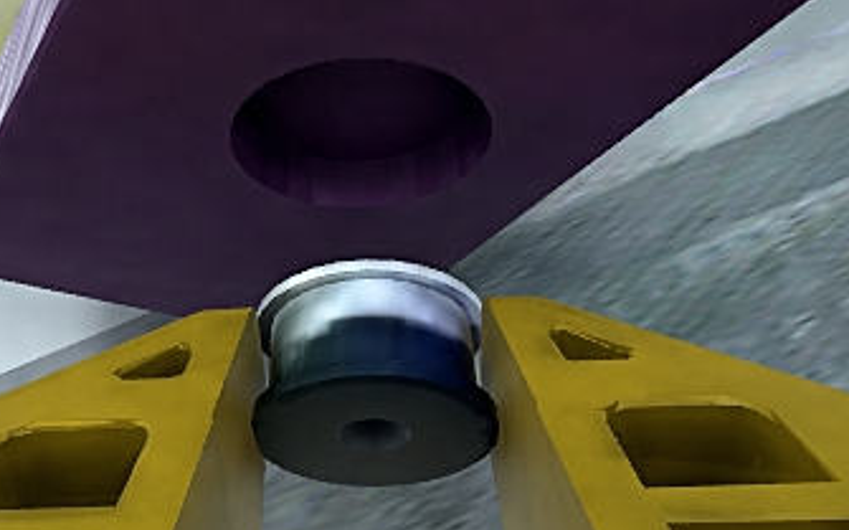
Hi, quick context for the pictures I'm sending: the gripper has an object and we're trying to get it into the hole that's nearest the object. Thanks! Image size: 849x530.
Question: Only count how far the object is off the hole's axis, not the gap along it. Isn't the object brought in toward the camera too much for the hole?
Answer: No
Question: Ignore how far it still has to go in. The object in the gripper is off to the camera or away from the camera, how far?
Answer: Away from the camera, 3.5 mm.
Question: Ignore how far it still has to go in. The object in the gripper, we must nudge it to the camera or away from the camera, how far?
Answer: To the camera, 3.5 mm.
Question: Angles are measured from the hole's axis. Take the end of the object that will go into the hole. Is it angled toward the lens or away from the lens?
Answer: Away from the lens
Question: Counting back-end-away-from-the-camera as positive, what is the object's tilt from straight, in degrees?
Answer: -6 degrees
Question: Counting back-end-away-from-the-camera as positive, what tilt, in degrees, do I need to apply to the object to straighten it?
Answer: 6 degrees
